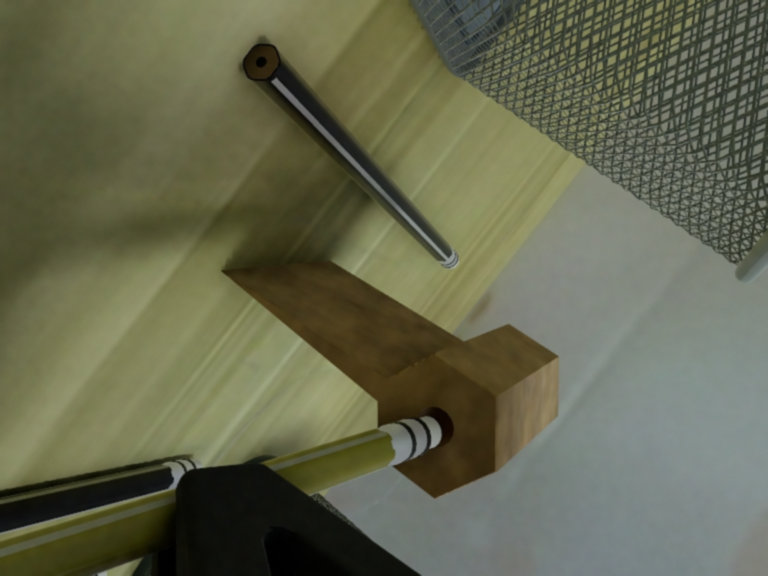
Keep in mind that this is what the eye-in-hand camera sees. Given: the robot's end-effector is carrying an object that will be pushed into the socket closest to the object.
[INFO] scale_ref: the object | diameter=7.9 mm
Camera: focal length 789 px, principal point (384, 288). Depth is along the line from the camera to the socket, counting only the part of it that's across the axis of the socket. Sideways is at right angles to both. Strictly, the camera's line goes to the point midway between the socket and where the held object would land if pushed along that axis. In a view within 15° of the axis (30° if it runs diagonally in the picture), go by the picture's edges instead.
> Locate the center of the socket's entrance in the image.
(434, 427)

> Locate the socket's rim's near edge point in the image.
(450, 417)

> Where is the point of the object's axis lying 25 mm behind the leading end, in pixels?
(352, 457)

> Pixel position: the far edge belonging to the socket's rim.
(418, 436)

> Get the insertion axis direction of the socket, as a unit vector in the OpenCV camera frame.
[0.44, -0.08, 0.89]

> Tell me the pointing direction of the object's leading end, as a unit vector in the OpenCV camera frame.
[0.61, -0.05, 0.79]

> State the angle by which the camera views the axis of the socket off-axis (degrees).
27

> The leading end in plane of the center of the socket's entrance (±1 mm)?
yes

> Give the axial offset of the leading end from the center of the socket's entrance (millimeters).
1

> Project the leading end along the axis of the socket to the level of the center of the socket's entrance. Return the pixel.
(431, 430)

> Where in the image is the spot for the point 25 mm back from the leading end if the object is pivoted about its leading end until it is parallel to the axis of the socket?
(376, 464)

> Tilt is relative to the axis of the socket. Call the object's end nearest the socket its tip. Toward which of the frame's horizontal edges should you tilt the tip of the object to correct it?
Toward the top edge

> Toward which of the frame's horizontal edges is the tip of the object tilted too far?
Toward the bottom edge

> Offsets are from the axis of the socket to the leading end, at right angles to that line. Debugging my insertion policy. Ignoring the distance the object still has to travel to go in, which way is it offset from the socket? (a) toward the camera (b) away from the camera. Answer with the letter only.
b

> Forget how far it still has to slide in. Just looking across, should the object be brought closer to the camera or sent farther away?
closer

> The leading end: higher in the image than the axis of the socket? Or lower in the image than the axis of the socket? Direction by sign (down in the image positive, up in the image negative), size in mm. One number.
0

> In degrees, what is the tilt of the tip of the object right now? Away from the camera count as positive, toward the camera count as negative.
-9°

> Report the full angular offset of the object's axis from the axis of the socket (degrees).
12
